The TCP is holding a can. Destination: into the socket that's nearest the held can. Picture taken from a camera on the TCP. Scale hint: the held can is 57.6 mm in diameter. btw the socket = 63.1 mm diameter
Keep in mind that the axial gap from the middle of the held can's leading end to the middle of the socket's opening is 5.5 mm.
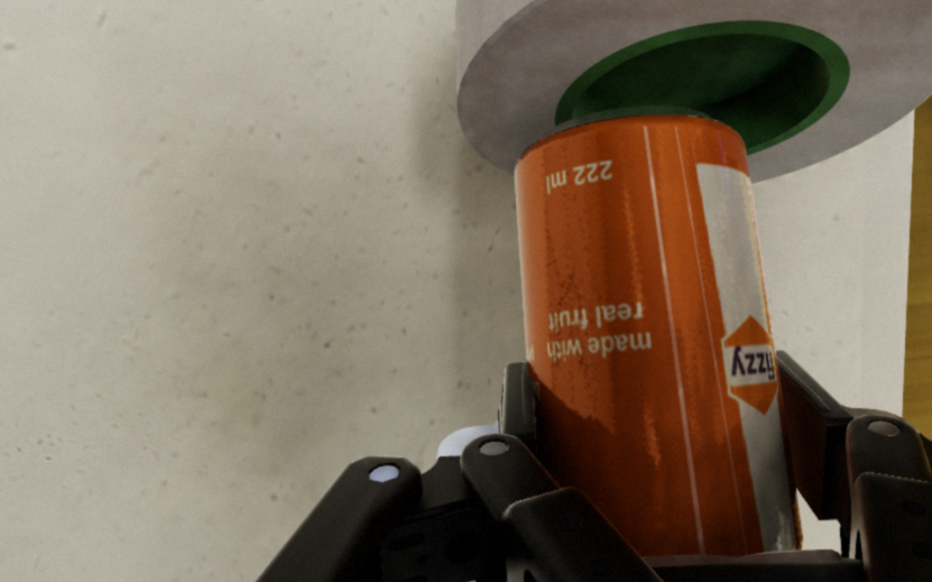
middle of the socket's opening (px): [696, 110]
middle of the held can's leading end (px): [625, 141]
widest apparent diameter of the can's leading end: 192 px
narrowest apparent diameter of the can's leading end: 64 px
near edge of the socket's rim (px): [694, 38]
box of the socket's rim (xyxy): [572, 33, 829, 163]
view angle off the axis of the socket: 62°
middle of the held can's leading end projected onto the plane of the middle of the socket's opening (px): [622, 121]
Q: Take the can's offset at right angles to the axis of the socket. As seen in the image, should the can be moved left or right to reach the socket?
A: Right
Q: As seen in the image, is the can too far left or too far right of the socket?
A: Too far left
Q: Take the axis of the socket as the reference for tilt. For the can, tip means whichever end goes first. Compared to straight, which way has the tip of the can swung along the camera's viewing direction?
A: Toward the camera
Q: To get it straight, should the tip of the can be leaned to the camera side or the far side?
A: Lean it 7° to the far side.
